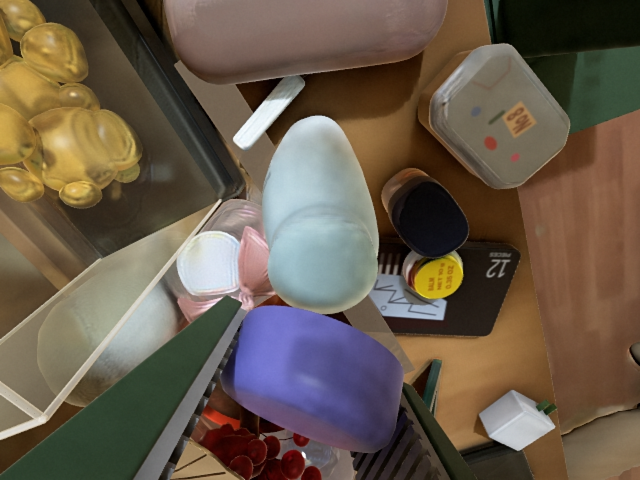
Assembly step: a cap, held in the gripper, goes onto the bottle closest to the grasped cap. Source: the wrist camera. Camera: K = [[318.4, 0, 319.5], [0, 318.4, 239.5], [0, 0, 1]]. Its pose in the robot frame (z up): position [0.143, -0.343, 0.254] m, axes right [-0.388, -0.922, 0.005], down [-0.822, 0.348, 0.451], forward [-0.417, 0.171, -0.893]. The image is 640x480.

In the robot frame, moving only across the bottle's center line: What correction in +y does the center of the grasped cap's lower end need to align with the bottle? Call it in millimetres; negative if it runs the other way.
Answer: -2.2
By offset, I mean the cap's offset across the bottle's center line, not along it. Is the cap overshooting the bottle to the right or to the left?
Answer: left
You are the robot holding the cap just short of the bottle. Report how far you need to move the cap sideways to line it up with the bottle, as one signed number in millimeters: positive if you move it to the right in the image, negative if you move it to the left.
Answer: +1.0 mm
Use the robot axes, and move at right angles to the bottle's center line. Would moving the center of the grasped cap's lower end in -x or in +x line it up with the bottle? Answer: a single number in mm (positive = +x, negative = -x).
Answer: +2.8
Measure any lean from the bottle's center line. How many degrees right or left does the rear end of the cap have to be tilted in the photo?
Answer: 20° right.
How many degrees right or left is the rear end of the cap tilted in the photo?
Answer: 20° left.
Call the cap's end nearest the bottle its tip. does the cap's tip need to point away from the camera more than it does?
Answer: yes
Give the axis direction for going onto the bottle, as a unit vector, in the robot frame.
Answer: [0.00, 0.00, -1.00]
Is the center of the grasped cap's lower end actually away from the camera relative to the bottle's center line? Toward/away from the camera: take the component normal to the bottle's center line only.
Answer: yes
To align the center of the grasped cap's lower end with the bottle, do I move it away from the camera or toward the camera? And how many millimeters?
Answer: toward, 3.4 mm
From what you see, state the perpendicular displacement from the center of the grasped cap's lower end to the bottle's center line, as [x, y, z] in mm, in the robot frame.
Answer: [2.8, -2.2, 0.0]
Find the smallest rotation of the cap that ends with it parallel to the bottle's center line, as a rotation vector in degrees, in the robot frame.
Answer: [27, 14, 0]
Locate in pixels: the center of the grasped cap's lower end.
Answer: [320, 350]
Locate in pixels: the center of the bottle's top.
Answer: [322, 270]
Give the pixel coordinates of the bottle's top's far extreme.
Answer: [323, 314]
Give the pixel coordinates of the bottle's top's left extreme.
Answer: [267, 271]
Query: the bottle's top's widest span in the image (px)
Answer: 110 px
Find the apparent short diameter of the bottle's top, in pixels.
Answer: 93 px
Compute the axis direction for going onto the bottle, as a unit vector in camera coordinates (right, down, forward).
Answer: [-0.01, -0.45, 0.89]
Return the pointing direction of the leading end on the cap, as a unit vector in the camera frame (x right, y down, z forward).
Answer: [0.33, -0.73, 0.60]
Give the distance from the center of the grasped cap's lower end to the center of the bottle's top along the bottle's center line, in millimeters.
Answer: 32.6 mm
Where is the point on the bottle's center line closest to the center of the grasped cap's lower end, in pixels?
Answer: [324, 340]
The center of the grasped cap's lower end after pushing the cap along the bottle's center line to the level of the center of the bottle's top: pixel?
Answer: [319, 279]
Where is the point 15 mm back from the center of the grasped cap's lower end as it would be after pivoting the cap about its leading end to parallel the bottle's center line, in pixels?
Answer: [320, 404]
